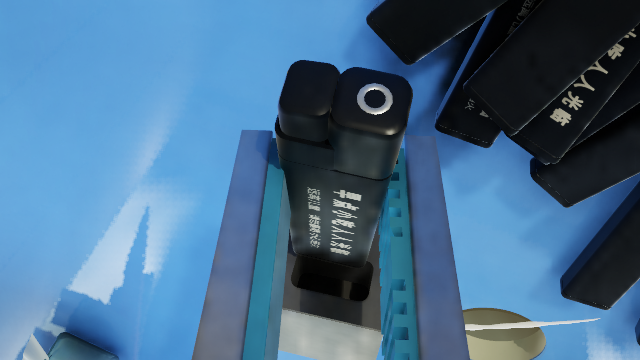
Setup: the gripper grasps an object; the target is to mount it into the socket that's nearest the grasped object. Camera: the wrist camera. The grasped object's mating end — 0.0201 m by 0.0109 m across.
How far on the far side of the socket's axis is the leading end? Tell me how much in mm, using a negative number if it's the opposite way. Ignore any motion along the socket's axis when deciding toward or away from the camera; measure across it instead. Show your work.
Leading end at x=331, y=243, socket at x=332, y=273
Gap along the axis ≈ 3.1 mm
Pushed straight in, it lands at x=331, y=248
Its miss has a component of 24.9 px away from the camera
Scale that way ≈ 3.37 px/mm
Offset = 24.9 / 3.37 = 7.4 mm
=> 7.4
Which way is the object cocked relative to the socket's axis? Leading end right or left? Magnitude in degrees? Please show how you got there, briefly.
Leading end at x=331, y=243
50 mm back along its center line: x=337, y=169
If it were straight, that would be at x=336, y=129
The difference has a component of 2.1 px right
At about 5.15 px/mm, that's 2.1 / 5.15 = 0.4 mm
Its tail end leans asin(0.4 / 50) = 0° that way
=> 0°
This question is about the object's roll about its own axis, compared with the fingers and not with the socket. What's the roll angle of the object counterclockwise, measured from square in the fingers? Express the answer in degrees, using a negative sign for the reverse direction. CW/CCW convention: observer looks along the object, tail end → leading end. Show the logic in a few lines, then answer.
Across its leading end, its midline runs from x=296, y=235 to x=368, y=252
Square in the fingers, that would run from x=294, y=242 to x=369, y=245
So it's rolled about 11° clockwise
=> -11
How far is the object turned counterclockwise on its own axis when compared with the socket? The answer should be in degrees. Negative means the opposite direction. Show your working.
Across its leading end, its midline runs from x=296, y=235 to x=368, y=252
Matched to the socket, that would run from x=295, y=235 to x=368, y=252
So it's rolled about 0°
=> 0
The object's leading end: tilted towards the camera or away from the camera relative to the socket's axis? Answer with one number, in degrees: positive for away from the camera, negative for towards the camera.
11
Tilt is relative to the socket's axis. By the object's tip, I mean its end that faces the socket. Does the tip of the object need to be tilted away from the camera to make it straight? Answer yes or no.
no
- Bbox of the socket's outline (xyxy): [288, 246, 375, 303]
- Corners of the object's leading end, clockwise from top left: x=300, y=216, x=372, y=233, x=364, y=271, x=290, y=254
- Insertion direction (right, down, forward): [0.00, 0.55, 0.84]
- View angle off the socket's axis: 24°
